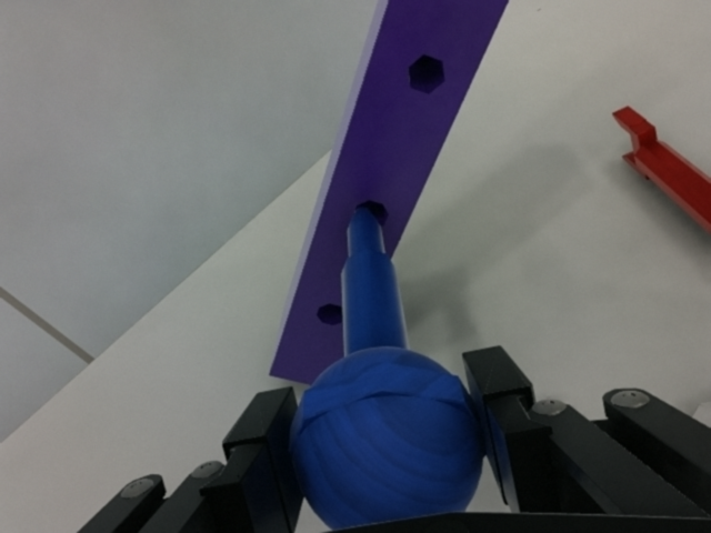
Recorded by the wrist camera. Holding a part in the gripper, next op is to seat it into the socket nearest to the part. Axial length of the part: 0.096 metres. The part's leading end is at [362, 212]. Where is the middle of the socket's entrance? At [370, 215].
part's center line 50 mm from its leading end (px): [374, 329]
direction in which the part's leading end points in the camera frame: [-0.04, -0.60, 0.80]
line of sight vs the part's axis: 31°
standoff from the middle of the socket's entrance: 4 mm
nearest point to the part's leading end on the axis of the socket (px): [370, 223]
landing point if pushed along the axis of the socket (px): [362, 204]
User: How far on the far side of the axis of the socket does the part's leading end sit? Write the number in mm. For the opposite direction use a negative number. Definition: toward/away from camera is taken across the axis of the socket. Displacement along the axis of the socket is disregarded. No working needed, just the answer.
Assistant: -4
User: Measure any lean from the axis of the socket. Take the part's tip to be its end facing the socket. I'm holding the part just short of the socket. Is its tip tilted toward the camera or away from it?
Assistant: Away from the camera.
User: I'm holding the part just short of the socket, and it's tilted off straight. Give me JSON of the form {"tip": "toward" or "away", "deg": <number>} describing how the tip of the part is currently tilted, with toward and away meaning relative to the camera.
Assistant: {"tip": "away", "deg": 2}
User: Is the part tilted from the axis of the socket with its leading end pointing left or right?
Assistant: left
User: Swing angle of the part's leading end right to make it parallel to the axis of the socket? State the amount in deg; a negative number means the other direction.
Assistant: 5
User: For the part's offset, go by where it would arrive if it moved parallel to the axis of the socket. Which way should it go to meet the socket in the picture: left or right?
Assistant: Right
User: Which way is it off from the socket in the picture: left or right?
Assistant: Left
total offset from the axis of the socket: 5 mm
